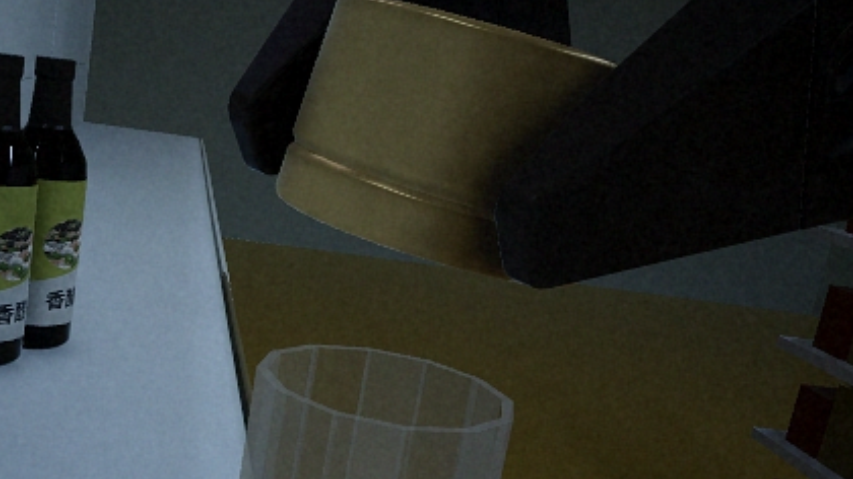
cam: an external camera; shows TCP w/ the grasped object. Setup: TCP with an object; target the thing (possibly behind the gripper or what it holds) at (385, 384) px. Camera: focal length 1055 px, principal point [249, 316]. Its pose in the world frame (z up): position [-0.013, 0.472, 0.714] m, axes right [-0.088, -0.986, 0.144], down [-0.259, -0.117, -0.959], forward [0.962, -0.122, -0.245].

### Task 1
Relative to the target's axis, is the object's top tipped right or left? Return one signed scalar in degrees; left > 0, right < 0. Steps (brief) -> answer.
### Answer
Bottom at [424, 235]
20 mm back along its center line: [478, 69]
If it were straight, that would be at [456, 64]
The difference has a component of 22.5 px right
At about 8.85 px/mm, that's 22.5 / 8.85 = 2.5 mm
Its top leans asin(2.5 / 20) = 7° that way, so its bottom points left
Answer: -7
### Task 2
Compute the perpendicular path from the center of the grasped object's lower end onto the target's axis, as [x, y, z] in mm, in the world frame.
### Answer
[1.2, 1.1, 0.0]
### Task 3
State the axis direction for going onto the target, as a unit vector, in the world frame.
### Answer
[0.00, 0.00, -1.00]
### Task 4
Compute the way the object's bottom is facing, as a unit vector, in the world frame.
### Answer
[0.02, 0.13, -0.99]
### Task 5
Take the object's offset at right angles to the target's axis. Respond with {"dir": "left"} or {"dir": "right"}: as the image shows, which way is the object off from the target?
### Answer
{"dir": "right"}
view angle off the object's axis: 82°
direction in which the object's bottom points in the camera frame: [-0.27, 0.93, 0.25]
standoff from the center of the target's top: 19.3 mm
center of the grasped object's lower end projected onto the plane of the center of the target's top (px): [395, 388]
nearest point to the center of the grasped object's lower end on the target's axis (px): [413, 232]
